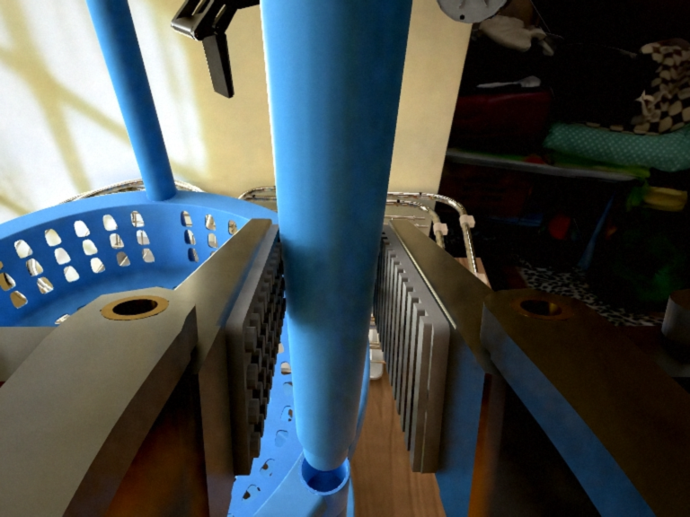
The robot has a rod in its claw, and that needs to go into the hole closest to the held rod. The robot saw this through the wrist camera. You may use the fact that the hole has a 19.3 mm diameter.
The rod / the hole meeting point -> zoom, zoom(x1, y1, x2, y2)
zoom(250, 297, 470, 517)
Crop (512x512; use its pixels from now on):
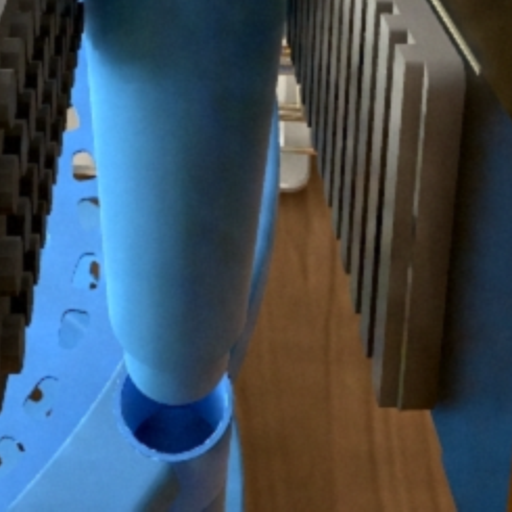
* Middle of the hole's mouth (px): [173, 399]
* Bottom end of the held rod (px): [177, 352]
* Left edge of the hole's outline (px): [121, 401]
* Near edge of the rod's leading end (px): [177, 406]
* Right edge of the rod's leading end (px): [229, 351]
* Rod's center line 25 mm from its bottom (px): [178, 284]
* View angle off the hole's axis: 24°
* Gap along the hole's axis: 31 mm
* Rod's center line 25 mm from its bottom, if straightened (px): [176, 275]
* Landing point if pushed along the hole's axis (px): [177, 430]

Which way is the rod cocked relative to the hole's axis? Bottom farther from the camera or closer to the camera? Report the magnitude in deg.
3° farther

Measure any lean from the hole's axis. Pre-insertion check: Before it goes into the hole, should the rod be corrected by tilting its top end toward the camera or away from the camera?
Its top end should be tilted 3° away from the camera.

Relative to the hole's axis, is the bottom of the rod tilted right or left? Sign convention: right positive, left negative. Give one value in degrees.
-1

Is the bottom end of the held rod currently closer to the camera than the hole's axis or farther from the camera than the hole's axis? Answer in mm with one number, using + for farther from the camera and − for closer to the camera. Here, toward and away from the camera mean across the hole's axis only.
-6

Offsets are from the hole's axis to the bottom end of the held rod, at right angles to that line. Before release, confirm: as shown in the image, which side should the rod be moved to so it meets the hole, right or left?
Left

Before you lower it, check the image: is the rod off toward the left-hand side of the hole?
No
